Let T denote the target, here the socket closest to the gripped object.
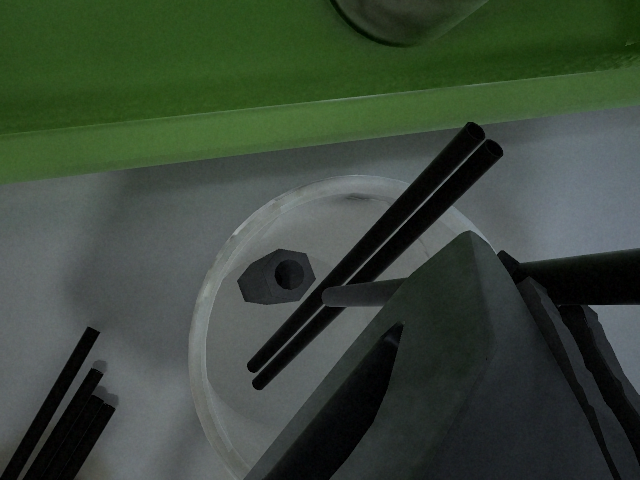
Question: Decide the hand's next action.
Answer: Shift the gripped object 4.8 mm left and 6.2 mm toward the top of the picture. Then push it straight in.

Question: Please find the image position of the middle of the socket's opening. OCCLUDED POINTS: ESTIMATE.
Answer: [289, 274]

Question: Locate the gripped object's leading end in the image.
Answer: [330, 297]

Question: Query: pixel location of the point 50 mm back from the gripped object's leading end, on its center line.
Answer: [416, 291]

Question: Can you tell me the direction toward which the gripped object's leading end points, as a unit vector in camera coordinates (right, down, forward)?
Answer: [-0.23, 0.10, 0.97]

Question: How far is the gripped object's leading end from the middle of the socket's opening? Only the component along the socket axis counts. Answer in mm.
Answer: Hard to tell from nearly end-on: roughly 8 to 25 mm. A look from the side would settle it.

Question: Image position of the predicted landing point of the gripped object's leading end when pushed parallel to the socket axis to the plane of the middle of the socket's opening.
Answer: [308, 299]
